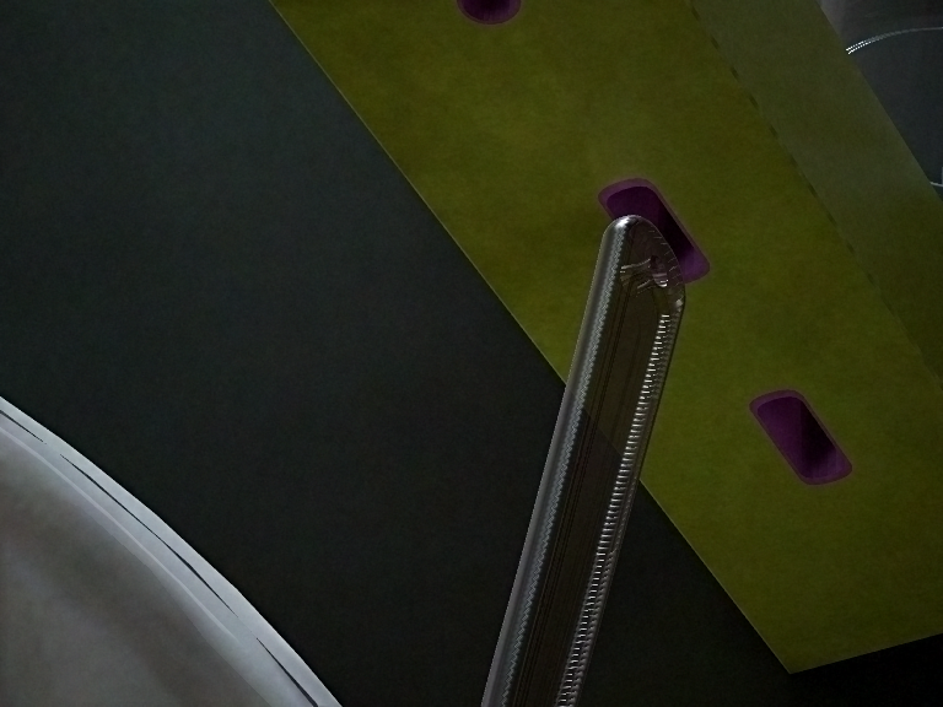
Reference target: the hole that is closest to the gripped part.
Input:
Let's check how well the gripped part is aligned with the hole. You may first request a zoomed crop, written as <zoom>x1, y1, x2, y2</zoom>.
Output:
<zoom>383, 100, 943, 660</zoom>
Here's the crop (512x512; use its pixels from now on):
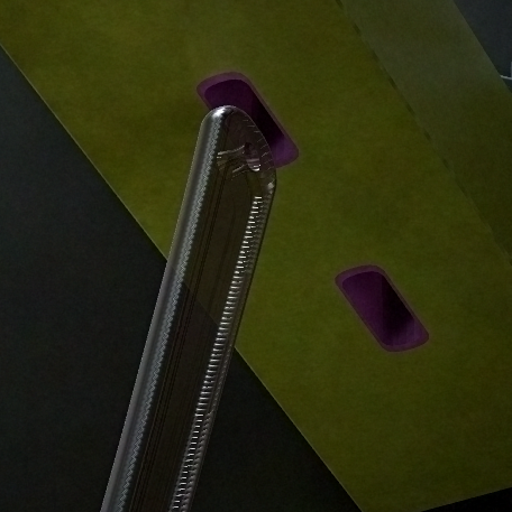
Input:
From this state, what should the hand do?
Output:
Swing the gripped part's rear end 8.2° to the right and 6.0° further from the camera, pivoting on its leading end. Turn it 4.5° clockwise, as seen from its rear end. Then slide it straight in.
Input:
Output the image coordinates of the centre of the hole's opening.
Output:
(248, 121)
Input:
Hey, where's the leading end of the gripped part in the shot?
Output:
(246, 128)
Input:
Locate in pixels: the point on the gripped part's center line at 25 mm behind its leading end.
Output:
(225, 207)
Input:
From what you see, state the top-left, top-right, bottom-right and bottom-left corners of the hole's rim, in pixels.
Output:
(198, 89), (241, 75), (297, 153), (255, 167)
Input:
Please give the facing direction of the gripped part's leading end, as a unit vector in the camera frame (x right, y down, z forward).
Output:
[0.20, -0.66, 0.72]
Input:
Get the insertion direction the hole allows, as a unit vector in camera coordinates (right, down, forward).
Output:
[0.06, -0.74, 0.66]
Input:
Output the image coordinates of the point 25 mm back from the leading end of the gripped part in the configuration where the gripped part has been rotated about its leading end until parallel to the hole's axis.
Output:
(242, 218)
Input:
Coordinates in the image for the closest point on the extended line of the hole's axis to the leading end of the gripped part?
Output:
(248, 129)
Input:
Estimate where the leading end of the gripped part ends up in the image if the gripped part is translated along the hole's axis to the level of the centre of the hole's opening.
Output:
(246, 120)
